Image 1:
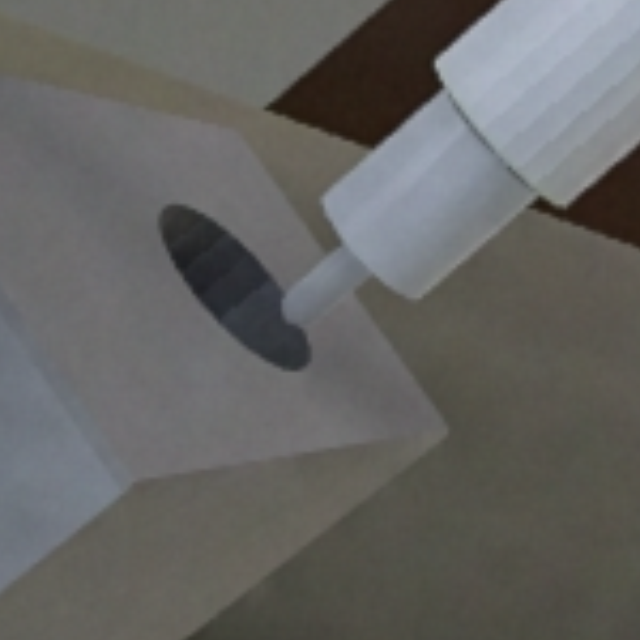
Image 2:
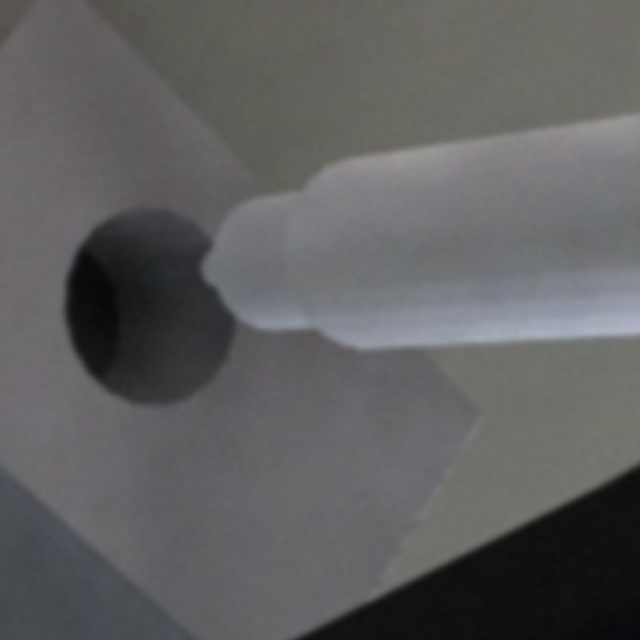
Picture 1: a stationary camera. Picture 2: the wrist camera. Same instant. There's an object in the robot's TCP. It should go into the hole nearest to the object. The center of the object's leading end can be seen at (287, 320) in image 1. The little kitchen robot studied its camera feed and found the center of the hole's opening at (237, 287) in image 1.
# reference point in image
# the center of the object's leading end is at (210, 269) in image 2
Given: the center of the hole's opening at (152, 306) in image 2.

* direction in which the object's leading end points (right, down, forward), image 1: [-0.76, 0.63, 0.14]
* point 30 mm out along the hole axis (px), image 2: (434, 270)
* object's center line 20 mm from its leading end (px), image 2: (383, 251)
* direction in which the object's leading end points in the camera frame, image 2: [-0.67, 0.05, 0.75]
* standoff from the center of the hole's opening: 1.8 mm
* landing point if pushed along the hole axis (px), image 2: (195, 271)
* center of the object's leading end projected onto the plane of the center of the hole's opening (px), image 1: (265, 338)
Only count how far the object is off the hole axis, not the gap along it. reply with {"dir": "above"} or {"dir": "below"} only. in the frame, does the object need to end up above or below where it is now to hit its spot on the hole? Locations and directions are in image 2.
{"dir": "below"}
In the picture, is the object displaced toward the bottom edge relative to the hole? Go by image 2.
No
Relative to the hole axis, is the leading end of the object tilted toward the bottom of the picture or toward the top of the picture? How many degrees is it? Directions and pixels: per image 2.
1.2 deg up
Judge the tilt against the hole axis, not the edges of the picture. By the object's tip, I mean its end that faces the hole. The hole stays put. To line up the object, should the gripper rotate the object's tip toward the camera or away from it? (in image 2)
Rotate the tip 2.4° toward the camera.
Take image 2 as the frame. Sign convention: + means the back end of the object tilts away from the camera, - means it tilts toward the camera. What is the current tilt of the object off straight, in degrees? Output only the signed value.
-2.4
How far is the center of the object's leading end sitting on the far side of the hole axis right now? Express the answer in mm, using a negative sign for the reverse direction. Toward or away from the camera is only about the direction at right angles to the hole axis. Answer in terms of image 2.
3.7
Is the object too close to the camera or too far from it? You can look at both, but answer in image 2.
Too far
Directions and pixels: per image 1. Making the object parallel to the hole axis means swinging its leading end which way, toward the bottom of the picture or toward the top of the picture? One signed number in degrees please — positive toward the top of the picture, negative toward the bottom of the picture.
2.2
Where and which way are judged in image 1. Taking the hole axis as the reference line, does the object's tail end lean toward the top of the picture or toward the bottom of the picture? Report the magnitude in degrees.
2.2 deg up
